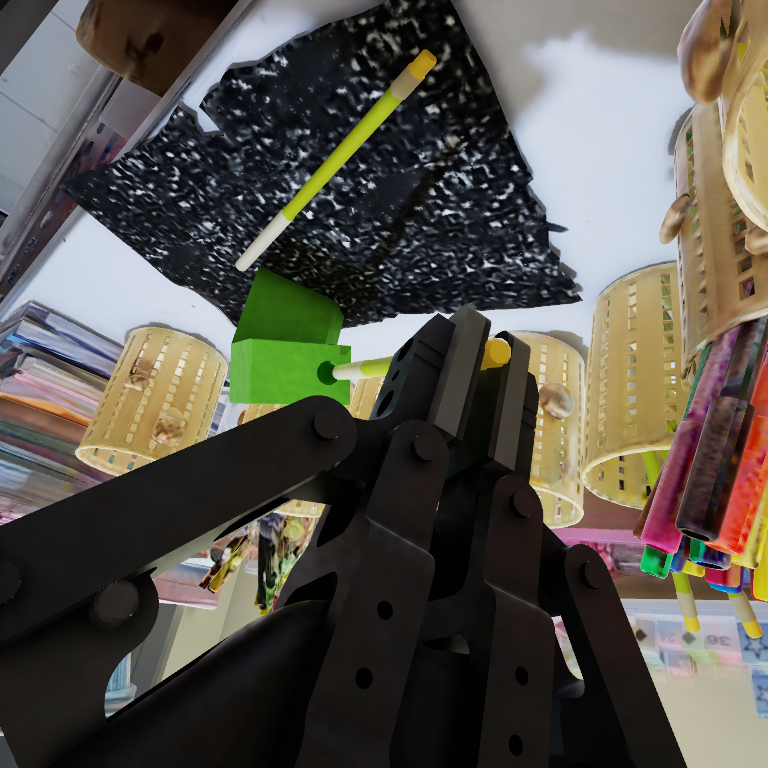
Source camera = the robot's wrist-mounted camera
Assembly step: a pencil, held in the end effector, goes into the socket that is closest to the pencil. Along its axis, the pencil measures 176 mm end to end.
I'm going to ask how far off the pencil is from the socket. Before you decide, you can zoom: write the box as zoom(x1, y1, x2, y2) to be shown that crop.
zoom(300, 330, 400, 430)
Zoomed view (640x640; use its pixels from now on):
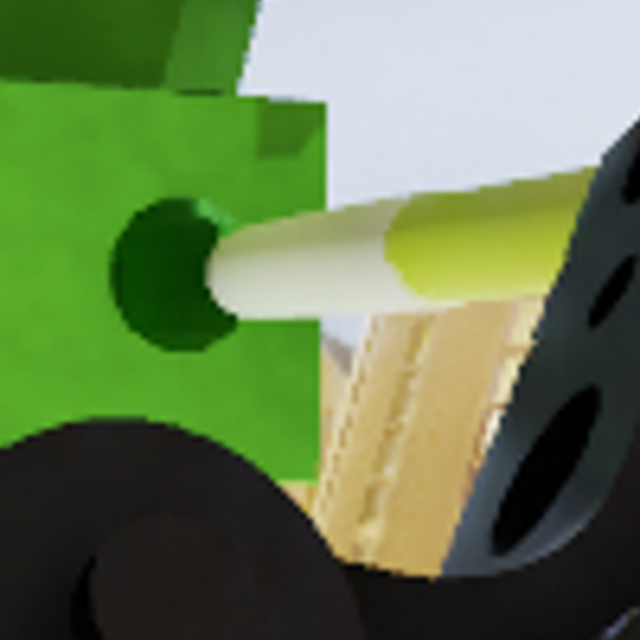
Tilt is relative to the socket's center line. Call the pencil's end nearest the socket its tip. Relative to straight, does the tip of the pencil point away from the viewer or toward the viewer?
away
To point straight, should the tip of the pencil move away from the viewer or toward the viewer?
toward
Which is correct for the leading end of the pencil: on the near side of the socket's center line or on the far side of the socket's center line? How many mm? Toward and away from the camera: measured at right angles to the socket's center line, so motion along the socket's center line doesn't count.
3.8 mm to the far side
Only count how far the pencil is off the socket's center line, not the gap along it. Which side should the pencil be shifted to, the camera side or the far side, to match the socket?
The camera side, 3.8 mm.
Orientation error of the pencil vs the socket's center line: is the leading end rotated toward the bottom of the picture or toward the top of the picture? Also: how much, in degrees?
0.8 degrees down
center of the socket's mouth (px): (183, 274)
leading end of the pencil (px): (247, 273)
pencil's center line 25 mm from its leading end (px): (315, 265)
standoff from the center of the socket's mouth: 4.4 mm
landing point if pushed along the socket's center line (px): (225, 275)
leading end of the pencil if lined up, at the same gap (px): (204, 272)
